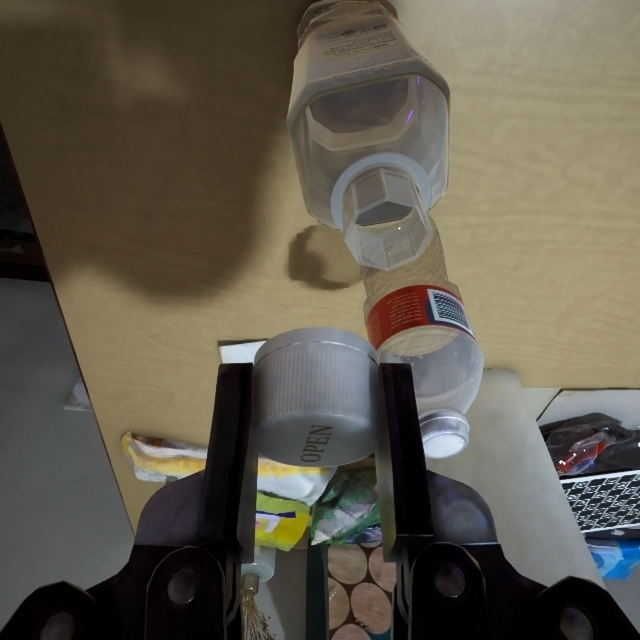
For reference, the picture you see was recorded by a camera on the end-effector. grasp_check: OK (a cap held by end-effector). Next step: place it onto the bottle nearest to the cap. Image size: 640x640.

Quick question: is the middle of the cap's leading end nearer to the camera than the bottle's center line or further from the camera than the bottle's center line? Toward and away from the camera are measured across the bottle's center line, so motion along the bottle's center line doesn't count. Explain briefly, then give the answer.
Leading end at [316, 363], bottle at [388, 236]
Gap along the axis ≈ 39.4 mm
Pushed straight on, it lands at [316, 269]
Its miss has a component of 25.1 px further from the camera
Scale that way ≈ 2.72 px/mm
Offset = 25.1 / 2.72 = 9.2 mm
So: further
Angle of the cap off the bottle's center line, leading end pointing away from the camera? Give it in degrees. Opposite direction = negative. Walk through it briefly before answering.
If it were straight, the cap would be seen about 49° from end-on
It's seen about 58° from end-on
Its rear end leans 58 - 49 = 9° further from the camera, so its leading end points nearer to the camera
So: -9
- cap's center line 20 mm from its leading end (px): [316, 439]
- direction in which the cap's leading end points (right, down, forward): [0.00, -0.79, 0.61]
